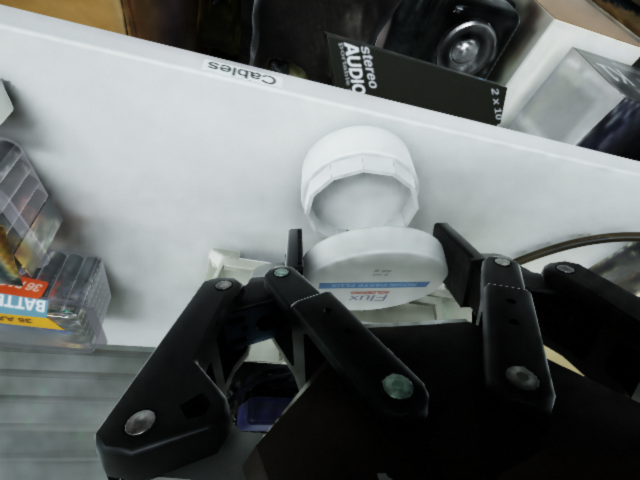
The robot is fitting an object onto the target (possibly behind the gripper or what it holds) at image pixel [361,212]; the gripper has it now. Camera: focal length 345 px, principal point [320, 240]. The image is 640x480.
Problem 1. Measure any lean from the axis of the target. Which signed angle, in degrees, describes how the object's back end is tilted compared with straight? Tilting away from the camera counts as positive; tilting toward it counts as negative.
+6.7°
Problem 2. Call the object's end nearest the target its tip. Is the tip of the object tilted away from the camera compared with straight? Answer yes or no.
no
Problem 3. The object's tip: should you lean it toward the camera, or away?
away
